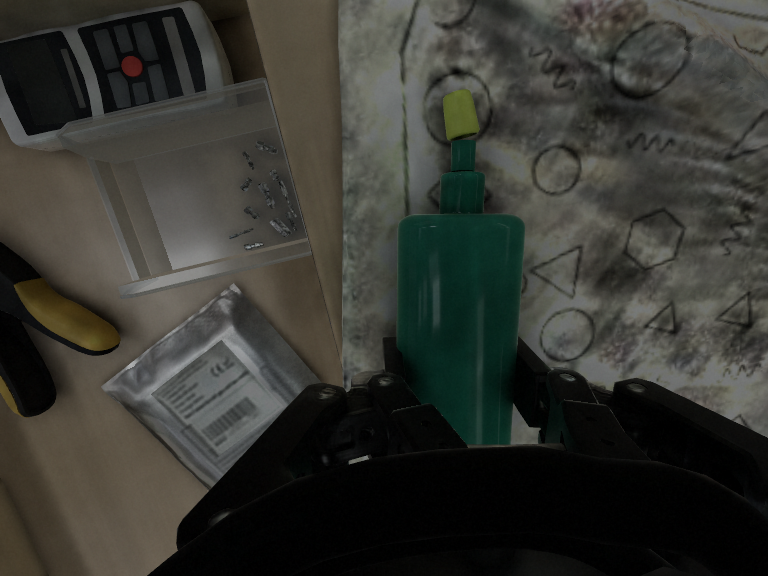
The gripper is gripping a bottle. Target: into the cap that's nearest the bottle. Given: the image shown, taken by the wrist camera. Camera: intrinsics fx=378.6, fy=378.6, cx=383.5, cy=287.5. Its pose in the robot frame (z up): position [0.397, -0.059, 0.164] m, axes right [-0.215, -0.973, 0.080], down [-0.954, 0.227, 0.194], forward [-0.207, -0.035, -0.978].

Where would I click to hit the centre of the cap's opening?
(463, 136)
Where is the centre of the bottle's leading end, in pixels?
(463, 142)
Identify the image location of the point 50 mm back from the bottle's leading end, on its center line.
(458, 279)
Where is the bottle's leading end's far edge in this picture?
(463, 144)
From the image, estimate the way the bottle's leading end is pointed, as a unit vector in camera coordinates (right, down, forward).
[0.00, -0.98, -0.19]
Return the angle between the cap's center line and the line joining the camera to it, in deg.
83.4 degrees
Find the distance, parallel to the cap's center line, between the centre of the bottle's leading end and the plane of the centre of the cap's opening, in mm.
2.2 mm
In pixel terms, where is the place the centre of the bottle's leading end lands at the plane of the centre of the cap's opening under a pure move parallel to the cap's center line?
(462, 135)
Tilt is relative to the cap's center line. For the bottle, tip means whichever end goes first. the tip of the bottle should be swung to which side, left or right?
left
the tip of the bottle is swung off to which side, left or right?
right
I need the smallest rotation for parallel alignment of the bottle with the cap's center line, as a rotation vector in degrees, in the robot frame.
[0, 0, 12]
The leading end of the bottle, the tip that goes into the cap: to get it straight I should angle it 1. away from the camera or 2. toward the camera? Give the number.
2
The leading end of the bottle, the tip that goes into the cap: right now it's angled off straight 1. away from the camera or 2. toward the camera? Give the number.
1
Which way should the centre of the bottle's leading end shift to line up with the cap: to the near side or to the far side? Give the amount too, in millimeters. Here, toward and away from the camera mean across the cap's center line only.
Unclear from this view: probably between 1.0 mm to the far side and 13.0 mm to the far side. I'd look again from closer, or from another side.
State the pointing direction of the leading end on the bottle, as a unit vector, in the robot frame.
[0.98, -0.21, -0.01]
